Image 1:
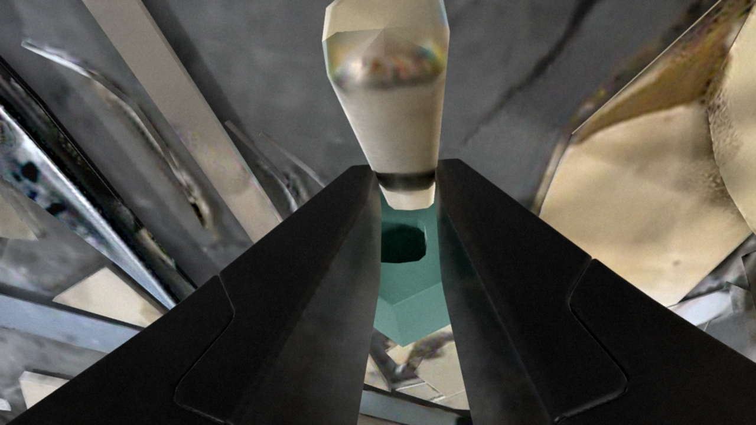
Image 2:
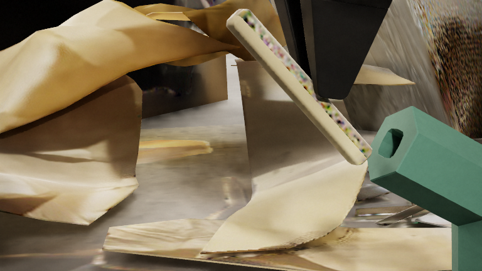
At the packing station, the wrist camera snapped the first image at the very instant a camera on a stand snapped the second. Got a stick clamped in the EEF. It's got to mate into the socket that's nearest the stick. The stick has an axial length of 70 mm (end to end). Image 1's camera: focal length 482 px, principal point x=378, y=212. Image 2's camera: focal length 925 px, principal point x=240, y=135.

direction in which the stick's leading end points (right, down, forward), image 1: [0.10, 0.14, 0.98]
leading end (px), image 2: x=362, y=158
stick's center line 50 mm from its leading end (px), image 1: x=398, y=114
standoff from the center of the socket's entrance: 6 mm

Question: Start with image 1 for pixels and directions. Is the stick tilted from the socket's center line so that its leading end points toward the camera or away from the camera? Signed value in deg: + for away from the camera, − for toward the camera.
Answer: 19

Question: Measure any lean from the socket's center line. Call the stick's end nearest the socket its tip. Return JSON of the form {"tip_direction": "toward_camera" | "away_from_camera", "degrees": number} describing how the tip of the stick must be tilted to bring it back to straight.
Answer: {"tip_direction": "toward_camera", "degrees": 19}

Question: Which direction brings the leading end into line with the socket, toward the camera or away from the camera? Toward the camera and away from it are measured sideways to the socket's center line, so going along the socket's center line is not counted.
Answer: toward

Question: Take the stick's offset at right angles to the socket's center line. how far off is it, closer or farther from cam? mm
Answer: farther, 9 mm
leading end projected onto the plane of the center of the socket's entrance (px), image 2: x=375, y=164
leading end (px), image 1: x=410, y=191
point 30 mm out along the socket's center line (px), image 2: x=322, y=106
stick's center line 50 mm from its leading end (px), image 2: x=273, y=58
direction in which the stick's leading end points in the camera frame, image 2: [0.65, 0.69, 0.31]
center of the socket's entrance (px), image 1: x=398, y=239
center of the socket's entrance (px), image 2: x=390, y=143
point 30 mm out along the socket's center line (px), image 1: x=387, y=169
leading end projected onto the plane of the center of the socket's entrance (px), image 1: x=411, y=203

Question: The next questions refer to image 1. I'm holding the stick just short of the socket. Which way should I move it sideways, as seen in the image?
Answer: Left.

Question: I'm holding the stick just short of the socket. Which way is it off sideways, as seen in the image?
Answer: Right.

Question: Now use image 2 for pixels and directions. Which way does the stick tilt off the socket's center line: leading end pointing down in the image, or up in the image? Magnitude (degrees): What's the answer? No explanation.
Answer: down, 19°

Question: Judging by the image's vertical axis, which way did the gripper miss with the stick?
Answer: Down
